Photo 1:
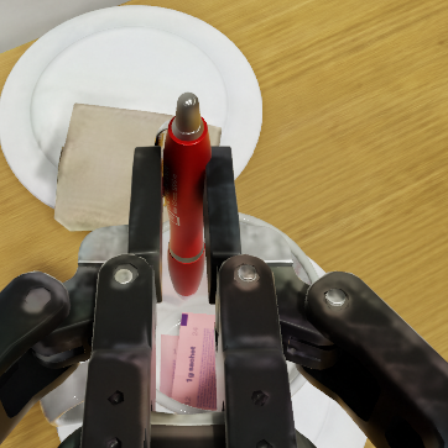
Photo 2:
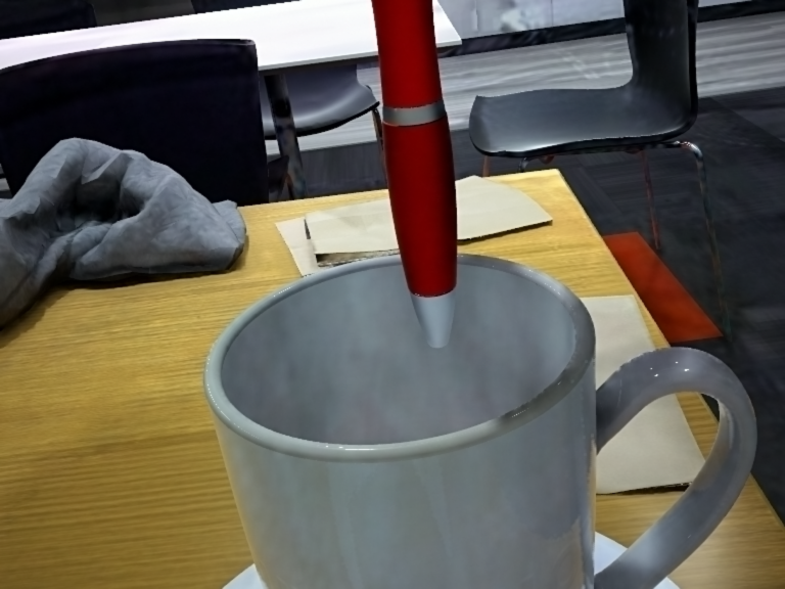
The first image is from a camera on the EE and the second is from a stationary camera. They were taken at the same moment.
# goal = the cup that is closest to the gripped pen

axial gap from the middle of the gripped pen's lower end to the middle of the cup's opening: 1.6 mm
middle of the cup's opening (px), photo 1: (217,306)
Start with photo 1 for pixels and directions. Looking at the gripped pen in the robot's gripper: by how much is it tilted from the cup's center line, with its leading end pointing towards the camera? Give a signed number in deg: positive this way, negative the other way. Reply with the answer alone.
1
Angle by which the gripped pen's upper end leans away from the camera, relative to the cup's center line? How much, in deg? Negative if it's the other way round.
1
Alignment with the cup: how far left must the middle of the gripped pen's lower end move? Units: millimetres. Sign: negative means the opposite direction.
-13.3
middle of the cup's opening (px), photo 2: (395,333)
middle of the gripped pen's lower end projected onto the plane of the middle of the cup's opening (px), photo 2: (439,350)
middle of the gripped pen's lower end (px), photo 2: (438,343)
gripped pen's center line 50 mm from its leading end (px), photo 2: (415,123)
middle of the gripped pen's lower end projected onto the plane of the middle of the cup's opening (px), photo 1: (185,297)
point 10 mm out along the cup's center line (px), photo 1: (218,299)
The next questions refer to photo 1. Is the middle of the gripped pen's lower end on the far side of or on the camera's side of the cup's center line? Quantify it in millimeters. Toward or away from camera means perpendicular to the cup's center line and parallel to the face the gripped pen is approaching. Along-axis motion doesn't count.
far side, 2.4 mm
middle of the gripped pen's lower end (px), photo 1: (185,296)
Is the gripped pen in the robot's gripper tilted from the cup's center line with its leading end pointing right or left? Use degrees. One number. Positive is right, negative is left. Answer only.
1
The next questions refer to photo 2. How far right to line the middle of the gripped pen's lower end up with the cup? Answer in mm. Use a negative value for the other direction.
-9.4
